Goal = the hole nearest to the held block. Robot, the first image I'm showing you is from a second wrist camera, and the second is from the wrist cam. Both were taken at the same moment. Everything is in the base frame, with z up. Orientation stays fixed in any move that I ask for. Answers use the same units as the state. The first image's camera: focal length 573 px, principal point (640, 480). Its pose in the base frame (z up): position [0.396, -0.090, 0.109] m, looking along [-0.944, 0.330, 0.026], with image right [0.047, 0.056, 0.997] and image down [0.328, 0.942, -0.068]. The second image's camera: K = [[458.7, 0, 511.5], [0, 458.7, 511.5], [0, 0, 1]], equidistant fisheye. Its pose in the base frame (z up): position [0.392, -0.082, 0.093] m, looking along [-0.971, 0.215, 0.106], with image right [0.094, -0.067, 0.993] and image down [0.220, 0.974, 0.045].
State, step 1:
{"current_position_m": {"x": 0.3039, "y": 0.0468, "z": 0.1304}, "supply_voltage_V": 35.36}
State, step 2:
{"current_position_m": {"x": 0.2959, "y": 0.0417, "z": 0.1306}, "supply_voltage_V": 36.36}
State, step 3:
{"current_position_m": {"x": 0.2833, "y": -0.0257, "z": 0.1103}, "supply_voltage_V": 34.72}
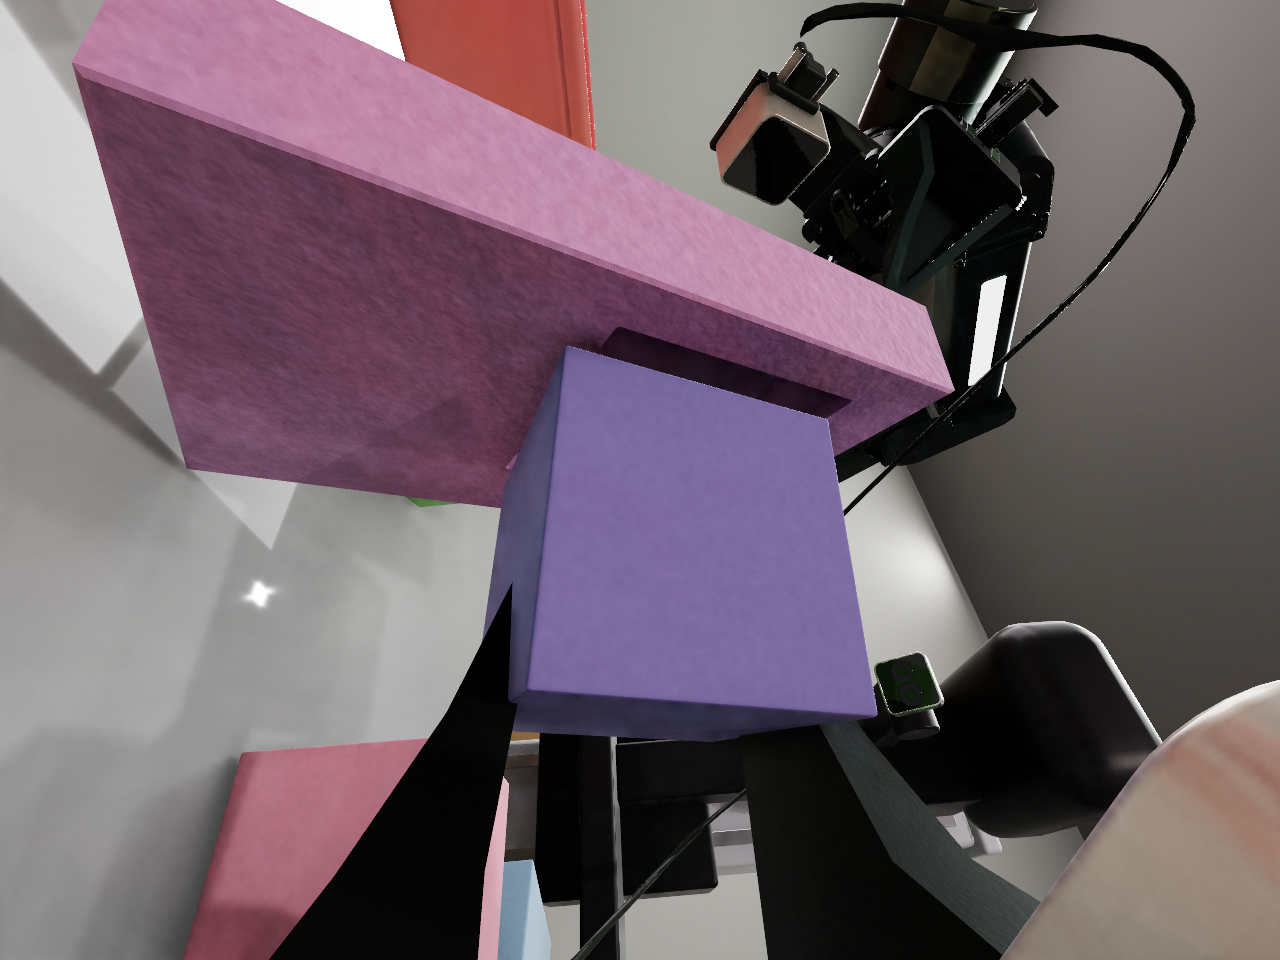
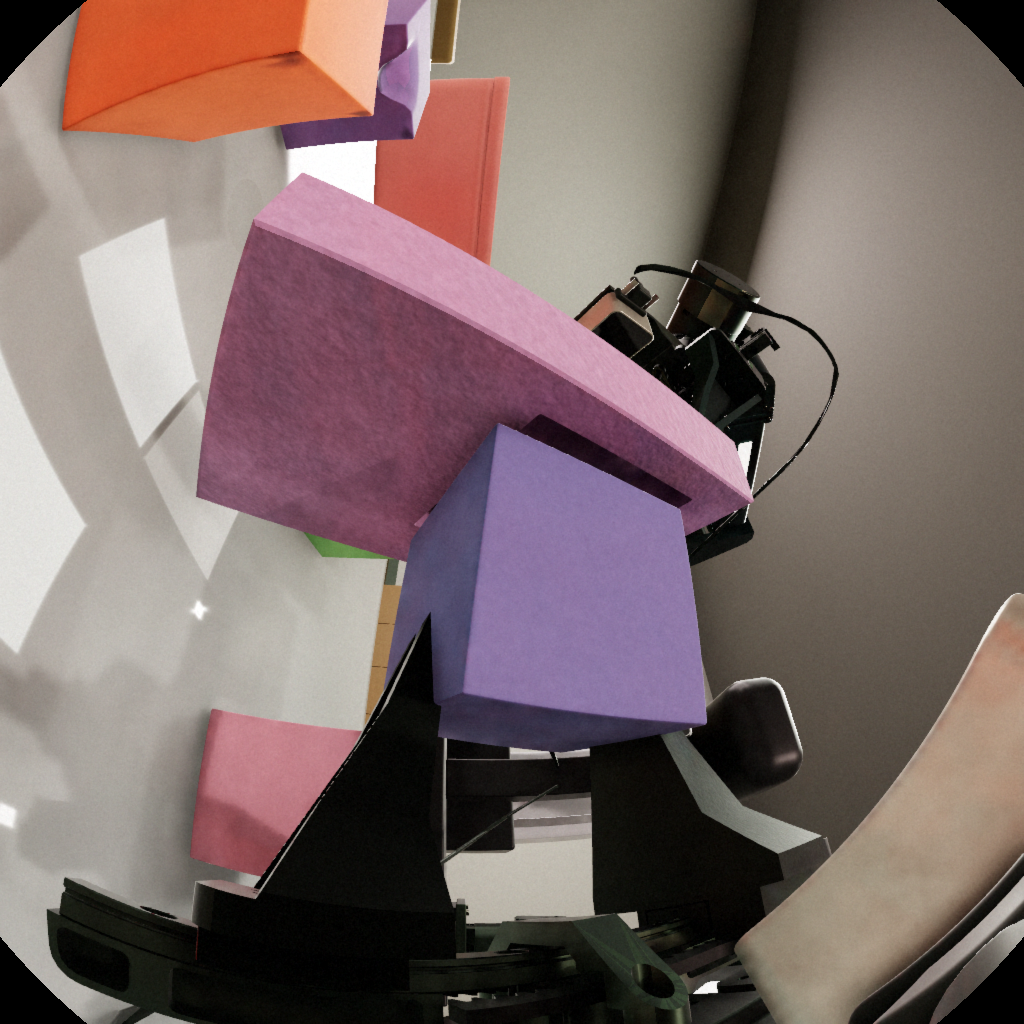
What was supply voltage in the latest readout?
34.72 V

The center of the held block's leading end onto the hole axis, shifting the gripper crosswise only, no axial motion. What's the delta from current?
{"x": -0.0032, "y": 0.0030, "z": 0.0054}

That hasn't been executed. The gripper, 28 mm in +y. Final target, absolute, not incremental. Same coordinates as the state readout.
{"x": 0.2833, "y": 0.0023, "z": 0.1103}
